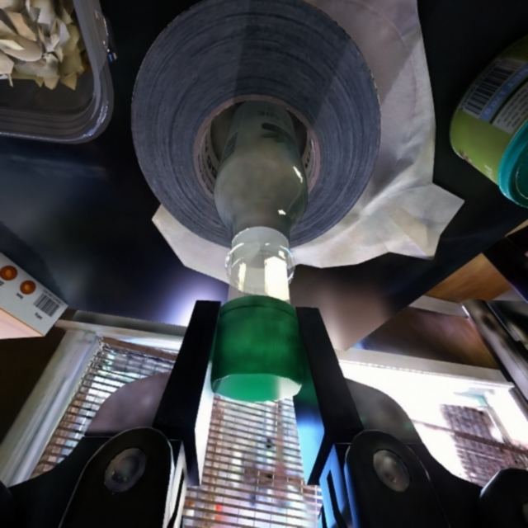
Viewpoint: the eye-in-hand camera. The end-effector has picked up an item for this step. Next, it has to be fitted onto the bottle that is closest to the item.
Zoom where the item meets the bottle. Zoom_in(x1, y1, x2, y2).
zoom_in(140, 230, 320, 410)
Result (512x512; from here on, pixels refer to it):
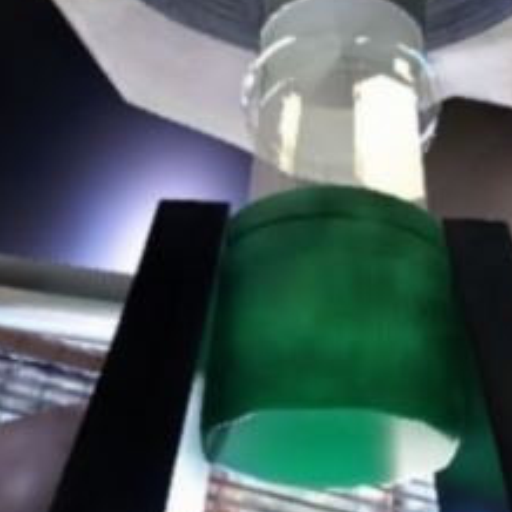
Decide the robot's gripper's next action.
It's lined up and straight, so guide it straight on.
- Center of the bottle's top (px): [339, 238]
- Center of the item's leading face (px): [333, 252]
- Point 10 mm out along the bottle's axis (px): [338, 323]
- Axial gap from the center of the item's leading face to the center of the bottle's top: 1.3 mm
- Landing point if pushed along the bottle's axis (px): [333, 241]
